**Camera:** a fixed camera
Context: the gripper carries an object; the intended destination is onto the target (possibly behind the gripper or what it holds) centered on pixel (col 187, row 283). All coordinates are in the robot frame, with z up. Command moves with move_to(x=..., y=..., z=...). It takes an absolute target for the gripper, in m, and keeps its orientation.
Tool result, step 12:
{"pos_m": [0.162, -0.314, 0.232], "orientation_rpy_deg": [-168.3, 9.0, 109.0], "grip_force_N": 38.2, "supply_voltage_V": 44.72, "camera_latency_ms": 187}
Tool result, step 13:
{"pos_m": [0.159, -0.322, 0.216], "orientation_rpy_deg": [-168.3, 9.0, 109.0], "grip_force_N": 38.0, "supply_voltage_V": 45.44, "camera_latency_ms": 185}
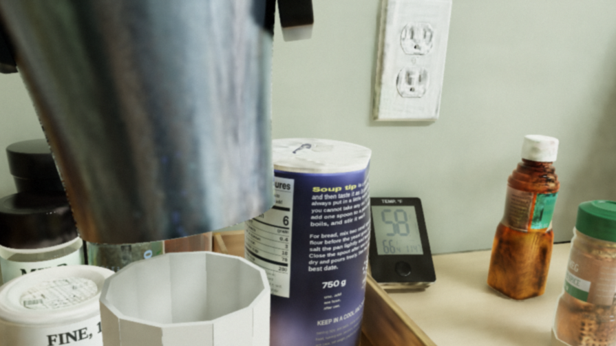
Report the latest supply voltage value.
45.44 V
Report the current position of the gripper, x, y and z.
[0.159, -0.322, 0.216]
